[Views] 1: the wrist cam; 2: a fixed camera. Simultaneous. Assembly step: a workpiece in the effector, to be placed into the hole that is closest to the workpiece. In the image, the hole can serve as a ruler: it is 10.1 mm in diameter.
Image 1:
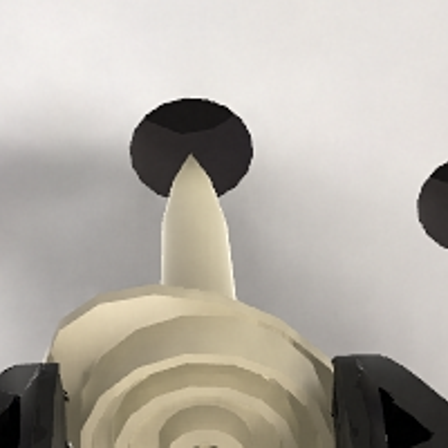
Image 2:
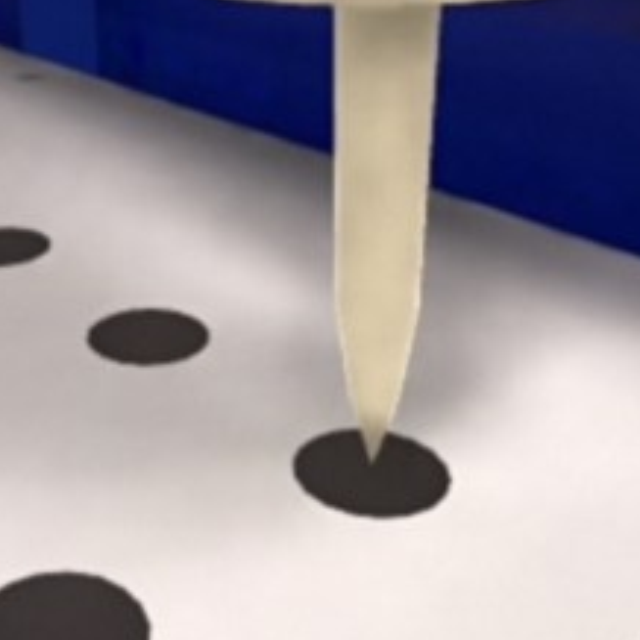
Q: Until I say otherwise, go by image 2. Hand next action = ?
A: It's lined up and straight, so guide it straight in.
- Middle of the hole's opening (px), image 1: (191, 150)
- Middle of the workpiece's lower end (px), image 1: (190, 153)
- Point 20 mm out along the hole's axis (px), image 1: (199, 294)
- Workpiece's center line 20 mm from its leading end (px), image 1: (197, 295)
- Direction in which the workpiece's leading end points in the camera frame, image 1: [0.06, -0.45, 0.89]
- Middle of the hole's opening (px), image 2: (370, 470)
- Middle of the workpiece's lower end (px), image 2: (371, 464)
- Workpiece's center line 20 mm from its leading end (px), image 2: (381, 175)
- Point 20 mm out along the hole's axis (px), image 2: (377, 182)
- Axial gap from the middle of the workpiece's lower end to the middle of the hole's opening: 0 mm
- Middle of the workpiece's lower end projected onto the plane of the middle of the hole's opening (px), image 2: (371, 470)
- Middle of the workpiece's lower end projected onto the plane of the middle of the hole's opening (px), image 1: (190, 150)
